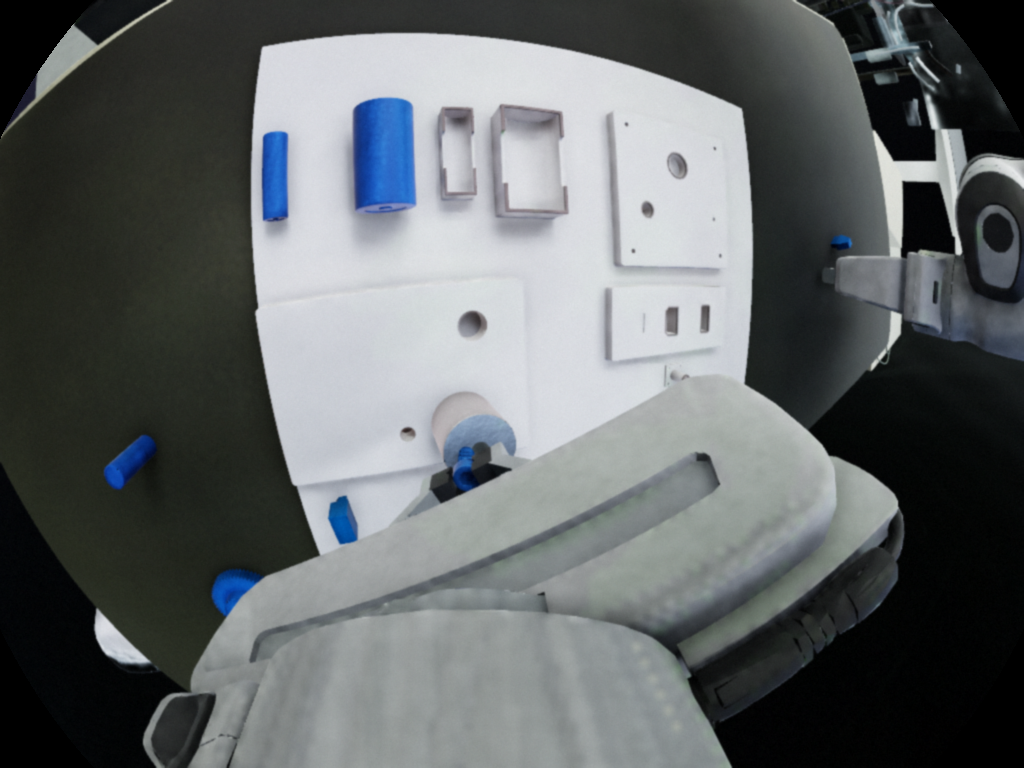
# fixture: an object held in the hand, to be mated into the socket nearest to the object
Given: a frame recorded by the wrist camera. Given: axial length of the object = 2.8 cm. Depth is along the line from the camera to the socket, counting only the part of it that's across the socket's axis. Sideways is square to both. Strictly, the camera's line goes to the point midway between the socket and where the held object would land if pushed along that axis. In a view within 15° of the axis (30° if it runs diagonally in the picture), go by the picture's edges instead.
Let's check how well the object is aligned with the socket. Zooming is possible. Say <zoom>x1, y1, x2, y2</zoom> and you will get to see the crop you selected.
<zoom>430, 420, 530, 520</zoom>
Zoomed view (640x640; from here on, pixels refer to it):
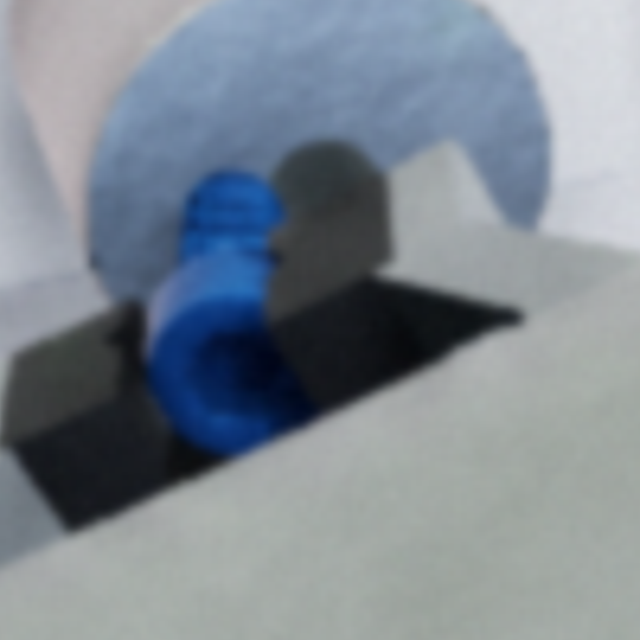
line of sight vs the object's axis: 23°
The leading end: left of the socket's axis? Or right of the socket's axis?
left
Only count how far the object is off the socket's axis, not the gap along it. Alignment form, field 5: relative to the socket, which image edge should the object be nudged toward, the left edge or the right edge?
Right edge
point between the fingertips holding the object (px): (257, 331)
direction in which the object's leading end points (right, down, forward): [-0.12, -0.23, 0.97]
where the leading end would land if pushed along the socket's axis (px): (230, 210)
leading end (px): (234, 216)
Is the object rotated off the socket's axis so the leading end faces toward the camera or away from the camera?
away
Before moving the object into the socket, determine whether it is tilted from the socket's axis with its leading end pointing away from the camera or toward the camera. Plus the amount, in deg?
8° away
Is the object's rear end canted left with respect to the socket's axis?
yes
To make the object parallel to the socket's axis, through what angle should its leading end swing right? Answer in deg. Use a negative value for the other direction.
-10
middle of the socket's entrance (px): (324, 191)
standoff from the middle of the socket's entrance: 1.1 mm
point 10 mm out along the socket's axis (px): (358, 245)
